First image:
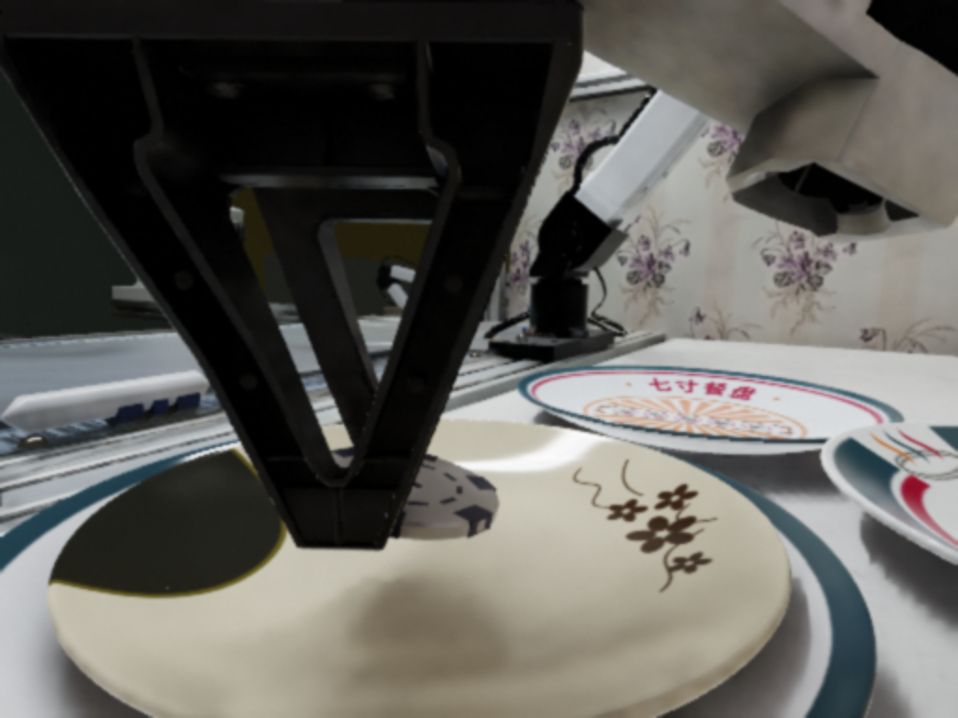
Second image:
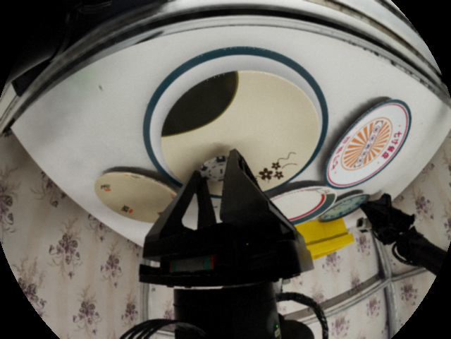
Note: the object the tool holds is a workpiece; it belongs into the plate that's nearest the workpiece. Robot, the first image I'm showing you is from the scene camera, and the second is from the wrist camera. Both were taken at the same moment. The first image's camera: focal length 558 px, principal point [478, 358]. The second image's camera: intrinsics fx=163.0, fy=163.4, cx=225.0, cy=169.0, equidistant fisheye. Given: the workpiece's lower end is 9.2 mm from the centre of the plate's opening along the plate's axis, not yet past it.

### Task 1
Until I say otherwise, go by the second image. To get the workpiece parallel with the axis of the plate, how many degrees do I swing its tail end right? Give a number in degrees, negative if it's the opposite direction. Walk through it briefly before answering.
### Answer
Leading end at [220, 168]
10 mm back along its center line: [222, 177]
If it were straight, that would be at [221, 176]
The difference has a component of 1.1 px right
At about 1.11 px/mm, that's 1.1 / 1.11 = 1.0 mm
Its tail end leans asin(1.0 / 10) = 6° that way, so its leading end points left
Answer: -6
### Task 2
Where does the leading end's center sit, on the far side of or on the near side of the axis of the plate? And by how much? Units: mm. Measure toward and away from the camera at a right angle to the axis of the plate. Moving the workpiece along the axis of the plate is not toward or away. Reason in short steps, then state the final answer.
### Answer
The second image: leading end at [220, 168], plate at [244, 152]
The first image: leading end at [402, 494], plate at [436, 493]
Let g be the gap along the axis, d the offset away from the second image's camera, and s the offset to the right in the second image
s ≈ -24.0 mm
In the second image it looks 9.7 mm out along the axis: 0.71 g + 0.7 d + 0.08 s = 9.7
In the first image it looks -0.3 mm out along the axis: 0.93 g - 0.2 d + 0.31 s = -0.3
Solving: g = 9.2 mm, d = 7.2 mm
Answer: Far side, 7.2 mm
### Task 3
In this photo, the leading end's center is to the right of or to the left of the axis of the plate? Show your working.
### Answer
Leading end at [220, 168], plate at [244, 152]
Gap along the axis ≈ 9.2 mm
Pushed straight in, it lands at [220, 161]
Its miss has a component of 25.2 px left
Scale that way ≈ 1.05 px/mm
Offset = 25.2 / 1.05 = 24.0 mm
Answer: Left
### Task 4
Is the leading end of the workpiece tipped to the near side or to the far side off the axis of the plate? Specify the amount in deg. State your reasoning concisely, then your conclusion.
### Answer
If it were straight, the workpiece would be seen about 49° from end-on
It's seen about 58° from end-on
Its tail end leans 58 - 49 = 9° to the far side, so its leading end points to the near side
Answer: Near side, 9°
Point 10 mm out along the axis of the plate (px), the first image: [436, 454]
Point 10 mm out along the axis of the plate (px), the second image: [246, 160]
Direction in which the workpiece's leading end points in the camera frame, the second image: [-0.18, -0.84, 0.51]
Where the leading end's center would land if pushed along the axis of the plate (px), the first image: [402, 537]
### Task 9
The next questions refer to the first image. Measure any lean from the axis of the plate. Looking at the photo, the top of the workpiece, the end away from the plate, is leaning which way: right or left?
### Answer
right
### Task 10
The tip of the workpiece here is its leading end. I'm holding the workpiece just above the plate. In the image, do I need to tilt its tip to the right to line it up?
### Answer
Yes
